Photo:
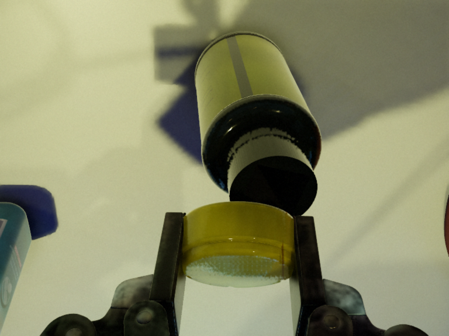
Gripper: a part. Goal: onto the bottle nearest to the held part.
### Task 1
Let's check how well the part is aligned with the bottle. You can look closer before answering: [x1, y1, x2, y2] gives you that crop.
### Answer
[120, 50, 390, 320]
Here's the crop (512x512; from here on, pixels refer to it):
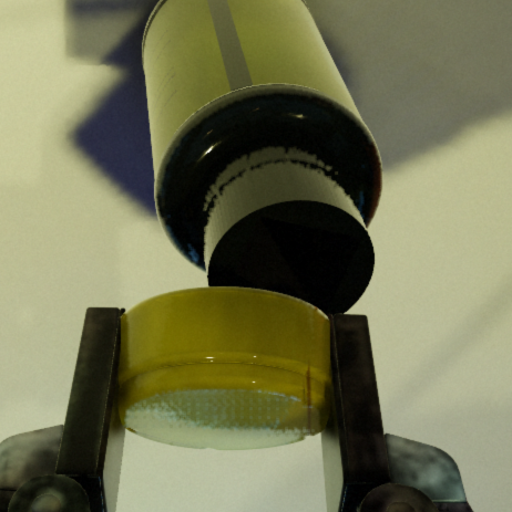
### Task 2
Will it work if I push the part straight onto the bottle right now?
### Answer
No. Tilt the part's back end 10.8° right and 24.7° towards the camera, pivoting on its leading end. Shift the part 14.9 mm right and 2.7 mm towards the camera. Then push it straight on.
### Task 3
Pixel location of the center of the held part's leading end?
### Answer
[224, 332]
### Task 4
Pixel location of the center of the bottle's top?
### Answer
[291, 270]
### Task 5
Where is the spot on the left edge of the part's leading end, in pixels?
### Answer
[119, 336]
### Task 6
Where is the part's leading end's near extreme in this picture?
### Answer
[199, 287]
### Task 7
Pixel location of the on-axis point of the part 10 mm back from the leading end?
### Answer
[223, 383]
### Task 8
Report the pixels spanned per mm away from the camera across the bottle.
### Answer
4.0
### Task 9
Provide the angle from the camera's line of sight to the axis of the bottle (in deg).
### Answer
39.0
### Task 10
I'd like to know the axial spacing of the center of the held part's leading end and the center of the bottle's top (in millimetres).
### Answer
10.4
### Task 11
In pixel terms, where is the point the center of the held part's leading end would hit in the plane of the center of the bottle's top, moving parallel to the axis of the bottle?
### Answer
[218, 297]
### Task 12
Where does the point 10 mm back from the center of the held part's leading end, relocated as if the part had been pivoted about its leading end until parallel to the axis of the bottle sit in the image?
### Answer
[230, 369]
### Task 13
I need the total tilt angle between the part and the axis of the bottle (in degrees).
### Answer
26.8
